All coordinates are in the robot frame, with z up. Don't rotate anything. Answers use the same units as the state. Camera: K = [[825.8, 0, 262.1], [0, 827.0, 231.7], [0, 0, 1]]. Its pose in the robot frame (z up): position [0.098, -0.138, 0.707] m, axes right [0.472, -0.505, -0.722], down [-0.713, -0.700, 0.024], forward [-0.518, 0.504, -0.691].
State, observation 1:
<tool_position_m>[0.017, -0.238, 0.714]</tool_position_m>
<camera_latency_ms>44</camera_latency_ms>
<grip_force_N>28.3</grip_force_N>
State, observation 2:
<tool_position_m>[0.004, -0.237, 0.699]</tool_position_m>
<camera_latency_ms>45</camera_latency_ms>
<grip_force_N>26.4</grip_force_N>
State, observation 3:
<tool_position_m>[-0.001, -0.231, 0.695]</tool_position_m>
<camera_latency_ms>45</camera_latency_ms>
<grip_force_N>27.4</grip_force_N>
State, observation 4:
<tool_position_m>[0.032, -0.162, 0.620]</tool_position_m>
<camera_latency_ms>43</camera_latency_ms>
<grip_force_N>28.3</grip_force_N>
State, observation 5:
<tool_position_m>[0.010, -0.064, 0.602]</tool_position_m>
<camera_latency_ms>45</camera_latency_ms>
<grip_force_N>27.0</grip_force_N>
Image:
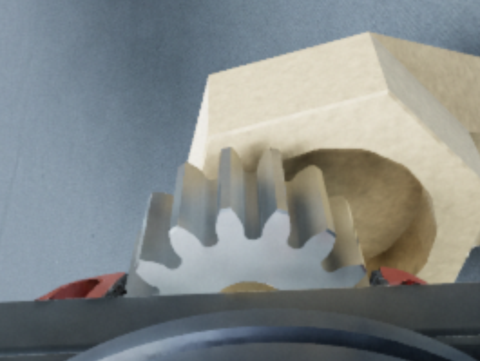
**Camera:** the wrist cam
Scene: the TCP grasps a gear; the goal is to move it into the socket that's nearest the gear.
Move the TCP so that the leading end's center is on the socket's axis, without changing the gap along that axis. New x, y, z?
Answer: [0.014, -0.073, 0.587]

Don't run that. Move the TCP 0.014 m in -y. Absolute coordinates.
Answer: [0.010, -0.078, 0.602]
